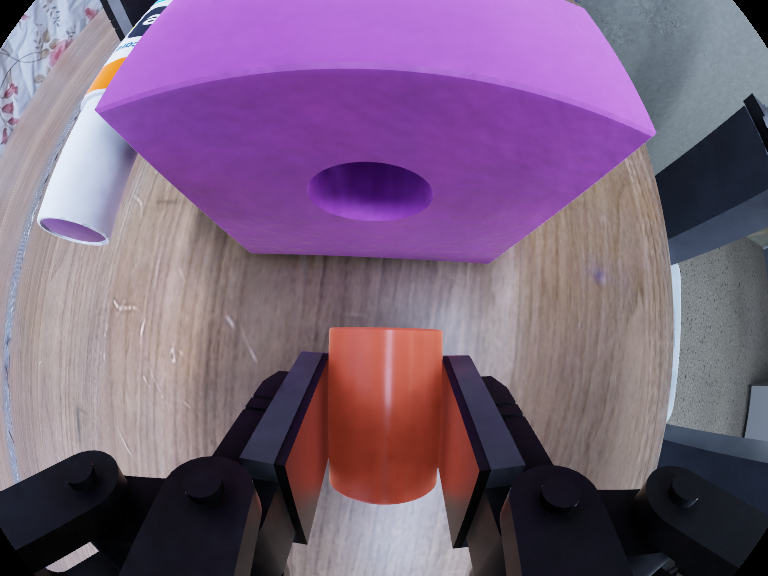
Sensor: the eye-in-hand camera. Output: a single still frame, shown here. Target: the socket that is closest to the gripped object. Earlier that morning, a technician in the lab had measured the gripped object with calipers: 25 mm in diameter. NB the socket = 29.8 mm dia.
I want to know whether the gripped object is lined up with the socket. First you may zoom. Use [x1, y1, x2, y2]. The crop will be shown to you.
[150, 116, 610, 576]
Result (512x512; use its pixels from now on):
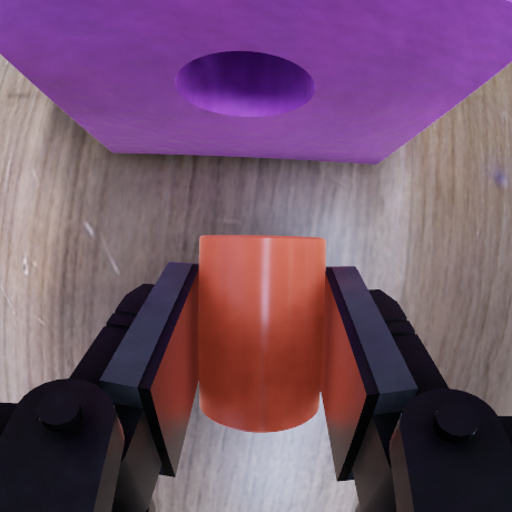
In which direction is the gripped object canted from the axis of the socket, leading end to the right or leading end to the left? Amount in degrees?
Left, 1°
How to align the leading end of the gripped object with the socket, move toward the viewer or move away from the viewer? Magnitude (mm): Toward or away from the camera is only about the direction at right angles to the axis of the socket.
Toward, 2.7 mm
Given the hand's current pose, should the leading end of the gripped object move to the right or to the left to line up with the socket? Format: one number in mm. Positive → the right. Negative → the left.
-5.0
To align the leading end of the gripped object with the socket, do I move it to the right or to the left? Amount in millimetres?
Left, 5.0 mm
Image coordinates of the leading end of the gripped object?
(262, 238)
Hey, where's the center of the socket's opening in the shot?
(244, 89)
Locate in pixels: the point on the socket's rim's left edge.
(176, 88)
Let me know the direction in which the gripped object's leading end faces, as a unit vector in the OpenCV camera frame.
[0.02, -0.99, 0.17]
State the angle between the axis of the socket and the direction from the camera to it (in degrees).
63°
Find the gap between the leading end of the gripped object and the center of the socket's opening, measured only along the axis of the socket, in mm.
30.7 mm
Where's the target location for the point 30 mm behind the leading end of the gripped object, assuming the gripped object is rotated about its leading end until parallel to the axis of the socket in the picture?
(257, 382)
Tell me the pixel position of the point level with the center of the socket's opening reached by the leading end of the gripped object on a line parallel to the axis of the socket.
(267, 96)
